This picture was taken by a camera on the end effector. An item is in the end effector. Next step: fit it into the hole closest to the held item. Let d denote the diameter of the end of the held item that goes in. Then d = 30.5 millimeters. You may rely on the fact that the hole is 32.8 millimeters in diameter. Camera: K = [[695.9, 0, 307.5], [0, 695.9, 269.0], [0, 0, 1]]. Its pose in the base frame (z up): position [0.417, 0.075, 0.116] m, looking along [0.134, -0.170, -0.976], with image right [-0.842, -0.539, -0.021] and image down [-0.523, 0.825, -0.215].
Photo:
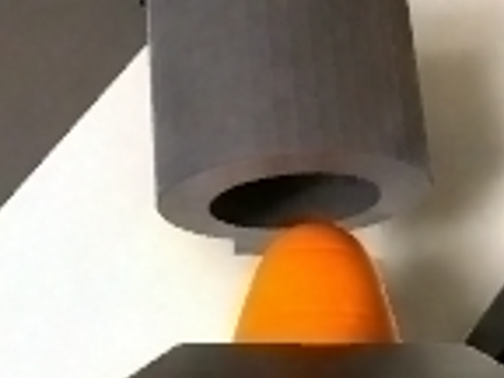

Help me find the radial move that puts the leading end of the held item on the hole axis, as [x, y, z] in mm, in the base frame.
[2.9, 2.3, -1.8]
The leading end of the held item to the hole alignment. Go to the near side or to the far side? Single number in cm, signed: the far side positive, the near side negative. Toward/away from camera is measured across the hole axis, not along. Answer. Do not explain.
0.2
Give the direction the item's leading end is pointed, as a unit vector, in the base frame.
[0.53, -0.85, 0.00]
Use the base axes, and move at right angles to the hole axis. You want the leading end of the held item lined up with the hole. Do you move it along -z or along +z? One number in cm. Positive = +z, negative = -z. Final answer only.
-0.2
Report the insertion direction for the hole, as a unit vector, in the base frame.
[0.61, -0.79, 0.00]
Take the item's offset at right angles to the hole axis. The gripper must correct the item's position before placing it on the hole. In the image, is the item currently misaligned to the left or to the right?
To the right
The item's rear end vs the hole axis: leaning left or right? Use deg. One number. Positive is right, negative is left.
-6.1
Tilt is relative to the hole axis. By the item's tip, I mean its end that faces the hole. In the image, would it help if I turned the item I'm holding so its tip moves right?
No
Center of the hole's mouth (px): (295, 204)
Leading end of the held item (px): (317, 224)
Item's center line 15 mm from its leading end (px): (316, 304)
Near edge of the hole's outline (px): (291, 174)
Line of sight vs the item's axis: 73.7°
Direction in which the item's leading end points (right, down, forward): [0.01, -0.98, 0.22]
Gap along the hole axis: 0.5 cm
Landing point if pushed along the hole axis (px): (314, 199)
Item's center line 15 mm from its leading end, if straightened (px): (325, 304)
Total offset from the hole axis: 0.4 cm
